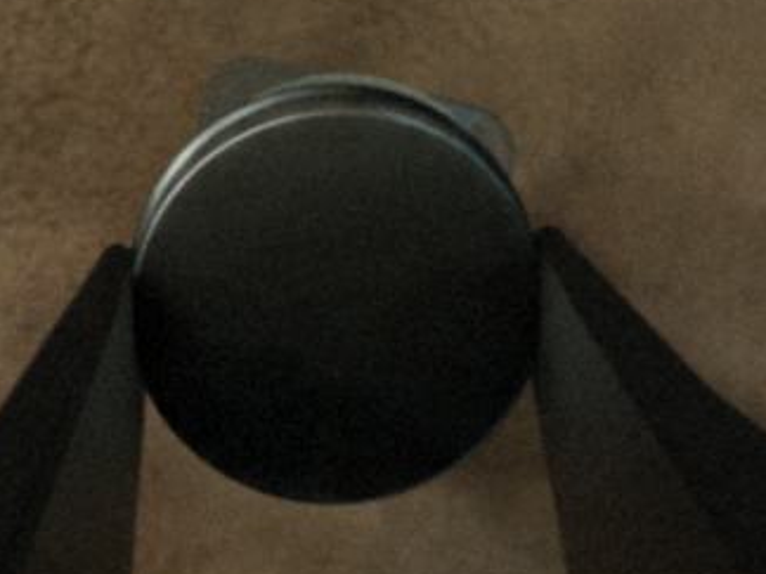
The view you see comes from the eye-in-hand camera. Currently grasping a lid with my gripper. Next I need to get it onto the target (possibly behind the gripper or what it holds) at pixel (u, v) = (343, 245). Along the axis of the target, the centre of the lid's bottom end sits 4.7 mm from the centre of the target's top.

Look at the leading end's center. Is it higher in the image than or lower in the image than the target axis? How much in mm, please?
3.9 mm lower
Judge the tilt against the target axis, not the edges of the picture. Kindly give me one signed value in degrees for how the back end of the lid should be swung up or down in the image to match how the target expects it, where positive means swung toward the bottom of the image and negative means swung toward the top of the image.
-12°
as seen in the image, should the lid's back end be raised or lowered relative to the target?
it should be raised.
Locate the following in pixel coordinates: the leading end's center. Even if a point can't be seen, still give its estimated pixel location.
(335, 284)
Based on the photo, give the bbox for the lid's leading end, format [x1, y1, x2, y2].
[129, 82, 536, 473]
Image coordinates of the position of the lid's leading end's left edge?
(128, 286)
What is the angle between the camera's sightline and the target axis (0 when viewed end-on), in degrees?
4
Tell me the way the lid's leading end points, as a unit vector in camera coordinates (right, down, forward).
[-0.08, -0.21, 0.97]
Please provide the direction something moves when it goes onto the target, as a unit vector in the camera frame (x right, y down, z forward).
[-0.08, -0.01, 1.00]
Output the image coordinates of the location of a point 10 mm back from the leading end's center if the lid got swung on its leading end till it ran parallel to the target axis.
(338, 292)
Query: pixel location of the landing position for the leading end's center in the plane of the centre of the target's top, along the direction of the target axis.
(333, 281)
